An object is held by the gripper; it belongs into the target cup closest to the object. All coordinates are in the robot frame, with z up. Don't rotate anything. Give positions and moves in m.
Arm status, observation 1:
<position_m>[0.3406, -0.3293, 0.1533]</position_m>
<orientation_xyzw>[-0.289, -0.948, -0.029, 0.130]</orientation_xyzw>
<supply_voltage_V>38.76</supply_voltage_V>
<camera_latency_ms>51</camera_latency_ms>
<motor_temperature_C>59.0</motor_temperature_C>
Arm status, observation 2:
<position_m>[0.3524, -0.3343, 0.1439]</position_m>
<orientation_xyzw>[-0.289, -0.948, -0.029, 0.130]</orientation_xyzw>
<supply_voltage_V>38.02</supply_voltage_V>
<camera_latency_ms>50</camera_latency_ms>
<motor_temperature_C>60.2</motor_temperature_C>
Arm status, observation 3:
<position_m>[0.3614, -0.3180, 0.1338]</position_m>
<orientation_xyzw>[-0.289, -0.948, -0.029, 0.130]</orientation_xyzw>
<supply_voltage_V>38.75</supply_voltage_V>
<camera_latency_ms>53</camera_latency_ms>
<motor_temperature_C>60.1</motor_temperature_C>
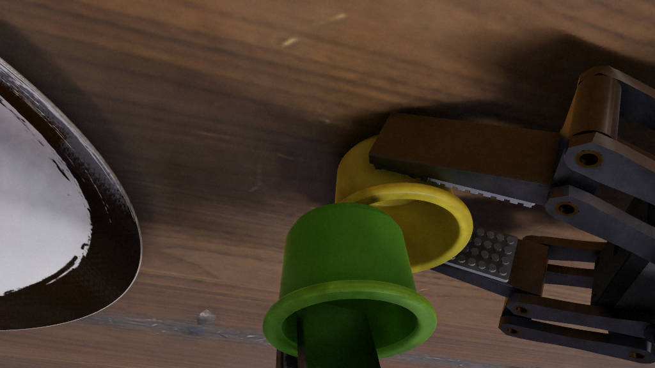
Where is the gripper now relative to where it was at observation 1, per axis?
[0.0208, 0.0113, -0.0195]
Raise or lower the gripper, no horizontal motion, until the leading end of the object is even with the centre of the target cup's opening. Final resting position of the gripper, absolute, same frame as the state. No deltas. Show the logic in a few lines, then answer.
Now at [0.3614, -0.3180, 0.1338]
Move by [0.0000, 0.0000, -0.0062]
x: 0.3614 + 0.0000 = 0.3614
y: -0.3180 + 0.0000 = -0.3180
z: 0.1338 - 0.0062 = 0.1276
=> [0.3614, -0.3180, 0.1276]
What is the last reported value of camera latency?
53 ms
